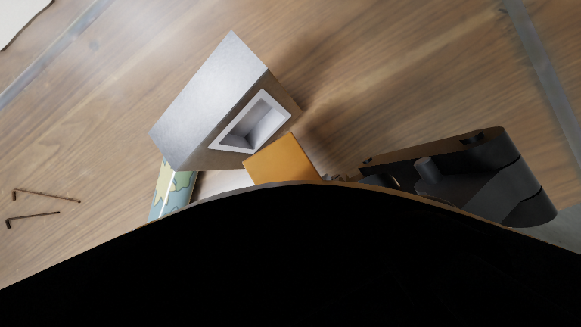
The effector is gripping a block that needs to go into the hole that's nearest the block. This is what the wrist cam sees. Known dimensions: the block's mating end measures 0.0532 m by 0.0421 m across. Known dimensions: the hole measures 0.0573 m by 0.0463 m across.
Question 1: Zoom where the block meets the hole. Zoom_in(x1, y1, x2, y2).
zoom_in(170, 40, 310, 180)
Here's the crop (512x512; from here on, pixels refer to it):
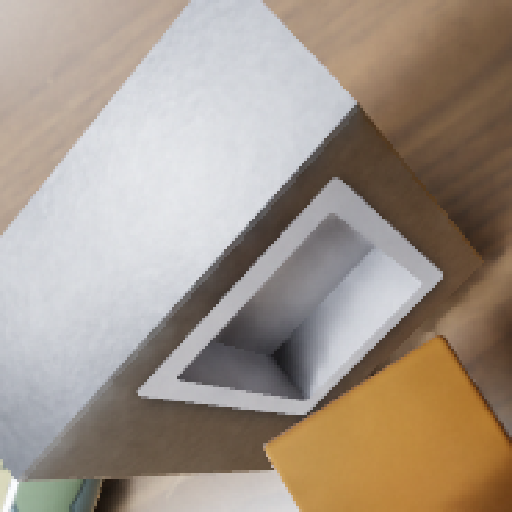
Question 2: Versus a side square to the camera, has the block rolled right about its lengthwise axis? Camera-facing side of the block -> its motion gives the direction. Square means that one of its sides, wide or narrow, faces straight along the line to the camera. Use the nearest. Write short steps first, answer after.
Across its leading end, its midline runs from (307, 454) to (460, 359)
Square to the camera, that would run from (303, 452) to (461, 362)
So it's rolled about 9° left
So: No
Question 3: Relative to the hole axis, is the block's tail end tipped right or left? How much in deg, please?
10° left
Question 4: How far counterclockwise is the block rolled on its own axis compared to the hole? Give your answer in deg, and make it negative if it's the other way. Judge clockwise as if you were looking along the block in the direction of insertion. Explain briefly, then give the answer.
Across its leading end, its midline runs from (307, 454) to (460, 359)
Matched to the hole, that would run from (312, 455) to (458, 356)
So it's rolled about 8° clockwise
So: -8
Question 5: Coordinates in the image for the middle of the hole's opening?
(316, 325)
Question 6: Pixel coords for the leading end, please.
(383, 407)
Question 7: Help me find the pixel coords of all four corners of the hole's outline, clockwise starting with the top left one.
(331, 210), (423, 283), (306, 401), (174, 379)
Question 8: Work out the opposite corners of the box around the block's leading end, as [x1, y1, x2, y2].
[258, 329, 474, 462]
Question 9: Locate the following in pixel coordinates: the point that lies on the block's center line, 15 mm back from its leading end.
(415, 463)
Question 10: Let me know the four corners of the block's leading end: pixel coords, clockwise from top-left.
(258, 444), (440, 329), (474, 380), (343, 462)
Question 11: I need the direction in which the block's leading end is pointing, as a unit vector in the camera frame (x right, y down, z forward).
[-0.50, -0.85, 0.16]
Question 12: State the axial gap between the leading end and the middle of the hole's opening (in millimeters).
25.7
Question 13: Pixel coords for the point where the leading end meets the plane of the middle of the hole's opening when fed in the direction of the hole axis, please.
(315, 327)
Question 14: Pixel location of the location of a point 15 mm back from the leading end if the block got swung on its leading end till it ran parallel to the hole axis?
(424, 456)
